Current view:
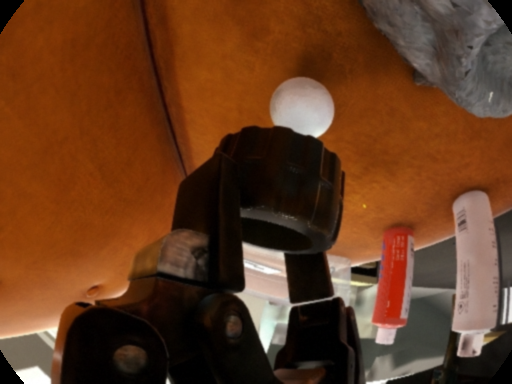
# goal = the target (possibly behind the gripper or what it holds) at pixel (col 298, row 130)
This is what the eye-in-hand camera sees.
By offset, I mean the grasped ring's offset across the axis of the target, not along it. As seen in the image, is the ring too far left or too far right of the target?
Too far left

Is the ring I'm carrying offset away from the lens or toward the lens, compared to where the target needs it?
It's offset away from the lens.

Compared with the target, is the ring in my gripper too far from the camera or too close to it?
It's too far from the camera.

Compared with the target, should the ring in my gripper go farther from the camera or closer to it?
It should go closer to the camera.
